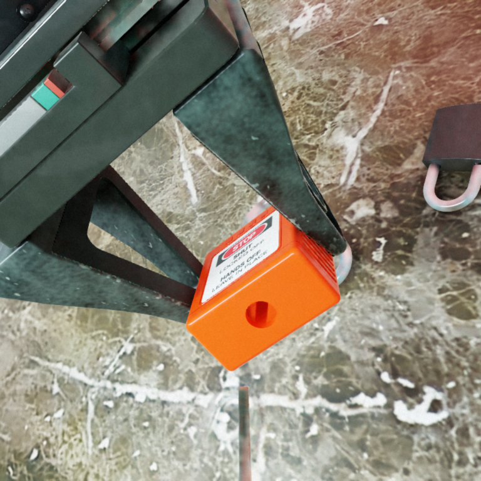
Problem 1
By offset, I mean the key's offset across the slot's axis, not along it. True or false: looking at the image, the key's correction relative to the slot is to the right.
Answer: True
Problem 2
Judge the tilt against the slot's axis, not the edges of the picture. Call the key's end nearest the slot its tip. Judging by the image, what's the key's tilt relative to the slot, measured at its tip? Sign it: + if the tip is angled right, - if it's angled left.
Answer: -4.5°
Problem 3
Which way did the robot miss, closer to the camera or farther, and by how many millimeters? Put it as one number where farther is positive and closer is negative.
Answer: +2.5 mm
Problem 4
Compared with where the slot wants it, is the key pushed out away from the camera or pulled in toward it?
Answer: Pushed out
